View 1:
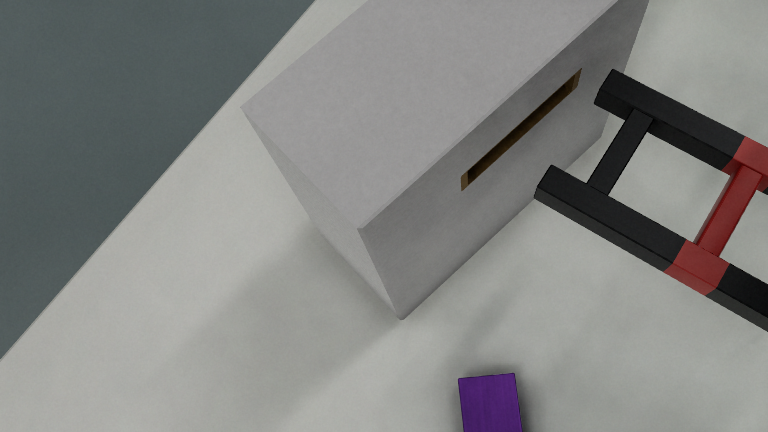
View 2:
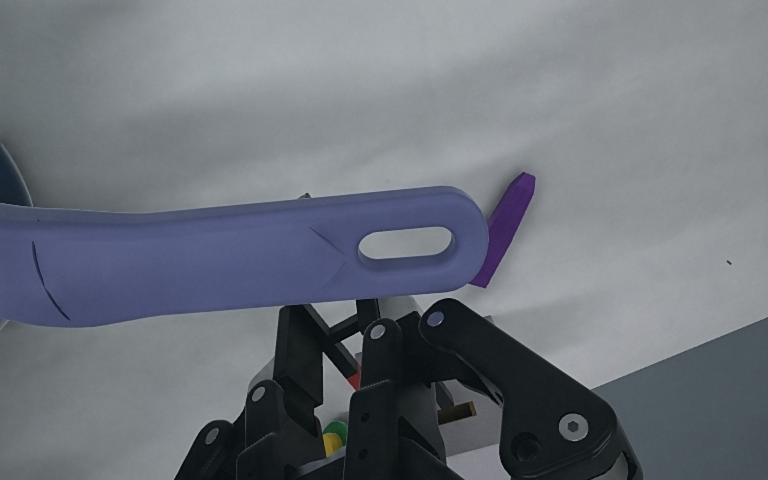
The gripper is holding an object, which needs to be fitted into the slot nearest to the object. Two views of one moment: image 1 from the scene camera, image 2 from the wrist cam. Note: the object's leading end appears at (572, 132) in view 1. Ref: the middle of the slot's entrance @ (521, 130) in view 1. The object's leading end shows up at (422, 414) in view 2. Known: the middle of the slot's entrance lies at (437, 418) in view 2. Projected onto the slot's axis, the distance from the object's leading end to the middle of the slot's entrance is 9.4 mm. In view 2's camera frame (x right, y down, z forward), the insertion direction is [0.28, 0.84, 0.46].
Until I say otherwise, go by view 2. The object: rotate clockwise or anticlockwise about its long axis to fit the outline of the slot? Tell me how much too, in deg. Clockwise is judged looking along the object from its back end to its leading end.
0.9 degrees anticlockwise
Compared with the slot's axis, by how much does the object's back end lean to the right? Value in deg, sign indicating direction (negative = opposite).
-13.7
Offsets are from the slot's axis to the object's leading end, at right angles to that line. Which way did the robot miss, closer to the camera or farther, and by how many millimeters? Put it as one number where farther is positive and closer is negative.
-3.5 mm
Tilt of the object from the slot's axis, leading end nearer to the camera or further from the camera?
nearer
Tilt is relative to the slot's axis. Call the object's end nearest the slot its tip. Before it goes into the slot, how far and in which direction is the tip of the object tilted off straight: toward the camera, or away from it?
4.4° toward the camera
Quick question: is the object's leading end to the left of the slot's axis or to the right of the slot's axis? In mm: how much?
5.9 mm left
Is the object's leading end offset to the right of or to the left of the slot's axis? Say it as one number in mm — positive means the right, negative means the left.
-5.9
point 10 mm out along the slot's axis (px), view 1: (554, 159)
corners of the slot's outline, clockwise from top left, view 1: (467, 171), (575, 73), (571, 91), (467, 185)
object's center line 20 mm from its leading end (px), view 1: (659, 179)
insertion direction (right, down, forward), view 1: [-0.66, -0.67, 0.33]
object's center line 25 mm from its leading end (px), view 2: (394, 378)
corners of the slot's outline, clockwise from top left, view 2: (402, 420), (468, 402), (472, 415), (404, 434)
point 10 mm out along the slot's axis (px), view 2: (432, 403)
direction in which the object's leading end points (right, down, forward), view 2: [0.51, 0.77, 0.38]
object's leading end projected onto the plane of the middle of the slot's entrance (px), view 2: (427, 428)
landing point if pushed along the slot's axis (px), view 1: (540, 105)
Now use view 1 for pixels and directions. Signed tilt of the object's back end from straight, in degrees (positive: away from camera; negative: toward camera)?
+8.1°
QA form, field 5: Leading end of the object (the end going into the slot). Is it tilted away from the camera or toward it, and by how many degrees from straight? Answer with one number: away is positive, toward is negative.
-8.1°
